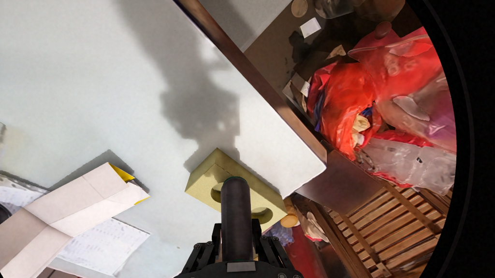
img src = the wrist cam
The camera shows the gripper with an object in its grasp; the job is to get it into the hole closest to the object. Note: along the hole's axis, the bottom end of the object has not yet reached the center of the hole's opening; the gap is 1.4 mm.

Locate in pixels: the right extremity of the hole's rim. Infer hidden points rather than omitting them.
[238, 192]
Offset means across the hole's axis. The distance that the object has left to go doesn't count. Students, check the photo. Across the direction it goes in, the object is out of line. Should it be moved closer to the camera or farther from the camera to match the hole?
Farther
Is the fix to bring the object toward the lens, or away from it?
Away from the lens, 13.5 mm.
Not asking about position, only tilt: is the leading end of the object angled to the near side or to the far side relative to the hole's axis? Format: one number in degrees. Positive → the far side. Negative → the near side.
1
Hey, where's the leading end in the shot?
[235, 186]
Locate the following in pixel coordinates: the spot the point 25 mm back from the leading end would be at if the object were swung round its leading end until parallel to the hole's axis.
[235, 200]
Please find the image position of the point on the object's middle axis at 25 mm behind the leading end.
[235, 199]
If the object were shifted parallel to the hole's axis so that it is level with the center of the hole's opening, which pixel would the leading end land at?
[235, 185]
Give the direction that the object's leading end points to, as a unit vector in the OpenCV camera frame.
[-0.09, -0.43, 0.90]
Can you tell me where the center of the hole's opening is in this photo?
[224, 193]
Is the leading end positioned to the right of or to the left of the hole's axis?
Right
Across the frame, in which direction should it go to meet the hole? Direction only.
left
